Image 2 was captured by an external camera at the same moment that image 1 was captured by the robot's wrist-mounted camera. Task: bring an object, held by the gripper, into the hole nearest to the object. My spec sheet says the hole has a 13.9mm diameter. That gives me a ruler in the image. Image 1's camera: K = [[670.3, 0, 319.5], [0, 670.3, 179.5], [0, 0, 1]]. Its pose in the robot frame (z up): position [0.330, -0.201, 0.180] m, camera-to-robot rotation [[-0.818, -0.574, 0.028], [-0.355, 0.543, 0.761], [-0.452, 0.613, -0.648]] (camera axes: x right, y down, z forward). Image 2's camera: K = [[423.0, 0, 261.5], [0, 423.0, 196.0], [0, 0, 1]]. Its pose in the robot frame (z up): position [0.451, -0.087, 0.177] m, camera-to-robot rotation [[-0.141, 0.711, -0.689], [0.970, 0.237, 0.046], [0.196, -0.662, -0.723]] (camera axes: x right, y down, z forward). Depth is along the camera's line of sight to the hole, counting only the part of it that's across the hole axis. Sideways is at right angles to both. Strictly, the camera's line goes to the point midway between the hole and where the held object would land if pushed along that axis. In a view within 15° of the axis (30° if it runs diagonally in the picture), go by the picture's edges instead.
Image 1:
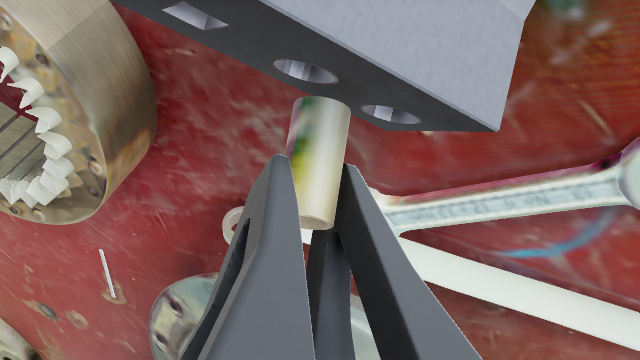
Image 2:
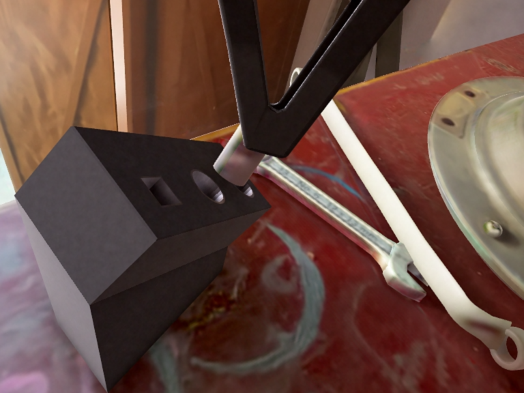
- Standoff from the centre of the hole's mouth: 6 mm
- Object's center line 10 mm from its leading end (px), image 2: (244,152)
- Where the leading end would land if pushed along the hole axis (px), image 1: (328,84)
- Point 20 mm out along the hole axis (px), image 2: (248,146)
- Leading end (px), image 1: (322,108)
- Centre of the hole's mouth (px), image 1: (304,71)
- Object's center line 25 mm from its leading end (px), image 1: (304,212)
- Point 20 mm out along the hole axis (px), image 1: (281,157)
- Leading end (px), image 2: (228,175)
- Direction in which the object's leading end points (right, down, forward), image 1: [0.15, -0.94, 0.29]
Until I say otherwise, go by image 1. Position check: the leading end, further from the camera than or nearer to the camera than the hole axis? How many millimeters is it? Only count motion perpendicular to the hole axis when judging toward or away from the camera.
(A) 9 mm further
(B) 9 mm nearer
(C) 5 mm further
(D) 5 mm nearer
C
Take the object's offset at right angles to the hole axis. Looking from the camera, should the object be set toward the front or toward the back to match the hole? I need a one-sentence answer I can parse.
It should be set toward the front.
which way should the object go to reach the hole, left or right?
left
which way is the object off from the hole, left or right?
right
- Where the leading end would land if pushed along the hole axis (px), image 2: (218,185)
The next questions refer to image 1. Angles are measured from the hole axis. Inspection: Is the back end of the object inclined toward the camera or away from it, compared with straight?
The back end is inclined 10° toward the camera.
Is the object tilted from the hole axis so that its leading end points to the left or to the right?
Left
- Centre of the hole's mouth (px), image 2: (208,186)
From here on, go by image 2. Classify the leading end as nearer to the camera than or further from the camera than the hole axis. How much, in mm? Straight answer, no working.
Further, 7 mm
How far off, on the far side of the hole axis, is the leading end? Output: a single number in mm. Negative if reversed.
7
